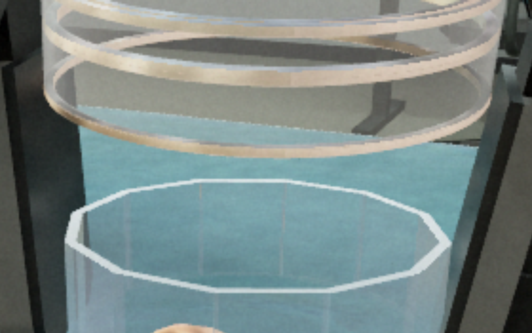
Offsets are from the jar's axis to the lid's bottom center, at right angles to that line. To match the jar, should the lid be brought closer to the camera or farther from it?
Closer
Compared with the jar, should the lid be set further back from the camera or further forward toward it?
Further forward
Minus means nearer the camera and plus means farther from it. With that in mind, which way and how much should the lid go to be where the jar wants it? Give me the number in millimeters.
-4.9 mm
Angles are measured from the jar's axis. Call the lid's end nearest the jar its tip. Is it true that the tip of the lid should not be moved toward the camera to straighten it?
No
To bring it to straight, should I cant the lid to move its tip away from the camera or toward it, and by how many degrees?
Tip toward the camera, 5°
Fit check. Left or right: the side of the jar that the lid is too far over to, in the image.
Right
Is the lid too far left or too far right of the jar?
right
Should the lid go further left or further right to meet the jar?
left
